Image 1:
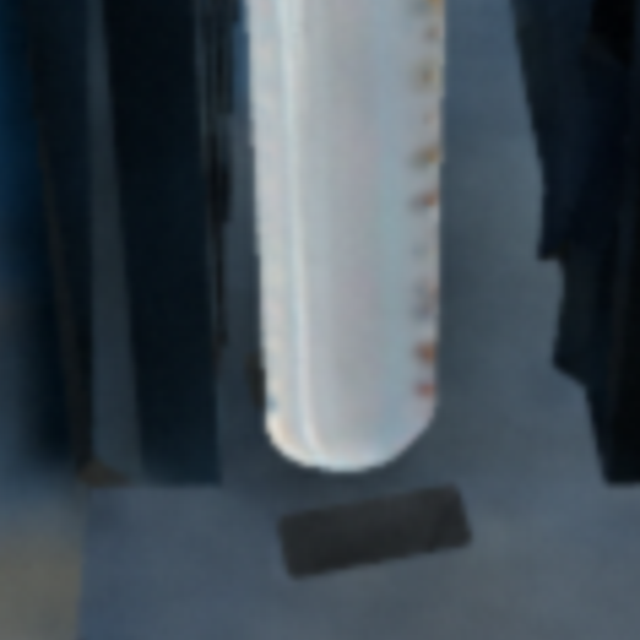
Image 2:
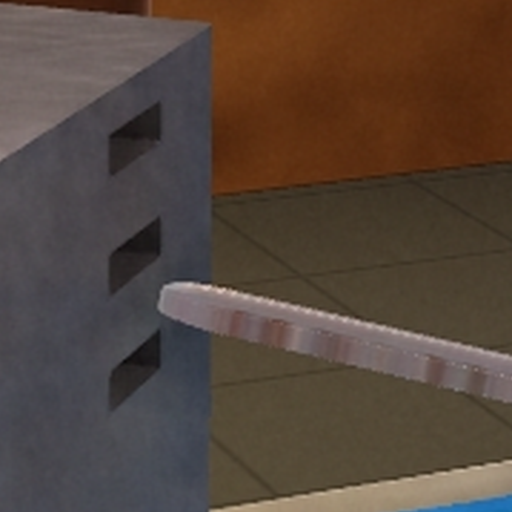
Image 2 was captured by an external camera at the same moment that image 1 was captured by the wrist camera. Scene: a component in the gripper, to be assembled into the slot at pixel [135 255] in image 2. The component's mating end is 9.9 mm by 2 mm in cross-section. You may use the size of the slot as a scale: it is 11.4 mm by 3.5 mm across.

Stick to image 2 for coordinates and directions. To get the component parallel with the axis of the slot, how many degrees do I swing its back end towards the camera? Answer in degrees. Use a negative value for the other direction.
9
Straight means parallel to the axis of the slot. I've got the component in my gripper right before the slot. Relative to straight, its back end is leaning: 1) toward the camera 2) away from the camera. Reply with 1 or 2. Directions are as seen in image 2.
2
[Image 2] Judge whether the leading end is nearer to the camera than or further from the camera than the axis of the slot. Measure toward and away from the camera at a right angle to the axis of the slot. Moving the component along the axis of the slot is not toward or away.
further
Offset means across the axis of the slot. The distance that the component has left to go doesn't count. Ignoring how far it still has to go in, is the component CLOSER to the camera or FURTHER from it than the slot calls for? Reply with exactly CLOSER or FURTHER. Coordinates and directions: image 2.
FURTHER
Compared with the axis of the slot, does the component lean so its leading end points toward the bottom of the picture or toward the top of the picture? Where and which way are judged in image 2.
up
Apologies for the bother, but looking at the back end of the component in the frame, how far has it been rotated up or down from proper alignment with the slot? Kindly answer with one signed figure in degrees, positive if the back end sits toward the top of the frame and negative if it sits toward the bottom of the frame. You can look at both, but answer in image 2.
-6°
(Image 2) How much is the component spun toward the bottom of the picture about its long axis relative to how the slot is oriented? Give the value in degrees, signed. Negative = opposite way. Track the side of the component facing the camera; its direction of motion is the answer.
-11
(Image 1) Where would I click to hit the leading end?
(345, 456)
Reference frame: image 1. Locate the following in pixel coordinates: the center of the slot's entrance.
(375, 530)
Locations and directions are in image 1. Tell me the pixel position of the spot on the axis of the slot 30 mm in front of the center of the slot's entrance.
(468, 239)
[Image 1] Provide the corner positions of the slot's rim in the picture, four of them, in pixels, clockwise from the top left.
(275, 516), (457, 482), (474, 544), (288, 580)
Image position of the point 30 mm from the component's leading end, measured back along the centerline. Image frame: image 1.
(340, 96)
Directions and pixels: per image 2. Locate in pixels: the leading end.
(161, 295)
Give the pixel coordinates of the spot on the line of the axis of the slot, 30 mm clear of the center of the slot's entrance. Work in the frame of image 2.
(498, 300)
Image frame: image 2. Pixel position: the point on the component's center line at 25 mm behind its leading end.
(464, 367)
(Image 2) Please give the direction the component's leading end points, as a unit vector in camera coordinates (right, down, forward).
[-0.95, -0.19, 0.23]
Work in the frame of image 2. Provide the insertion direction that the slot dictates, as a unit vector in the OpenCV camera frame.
[-0.92, -0.07, 0.38]
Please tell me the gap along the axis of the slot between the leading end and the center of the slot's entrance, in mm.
1.7 mm
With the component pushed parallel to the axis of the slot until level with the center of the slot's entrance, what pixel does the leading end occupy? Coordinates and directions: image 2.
(141, 292)
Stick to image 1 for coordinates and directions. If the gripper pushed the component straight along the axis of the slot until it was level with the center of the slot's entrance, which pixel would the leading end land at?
(340, 471)
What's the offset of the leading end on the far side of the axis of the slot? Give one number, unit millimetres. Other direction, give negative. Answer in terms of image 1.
2.4
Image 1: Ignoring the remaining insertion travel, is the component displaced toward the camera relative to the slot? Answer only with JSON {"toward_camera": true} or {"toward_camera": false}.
{"toward_camera": false}
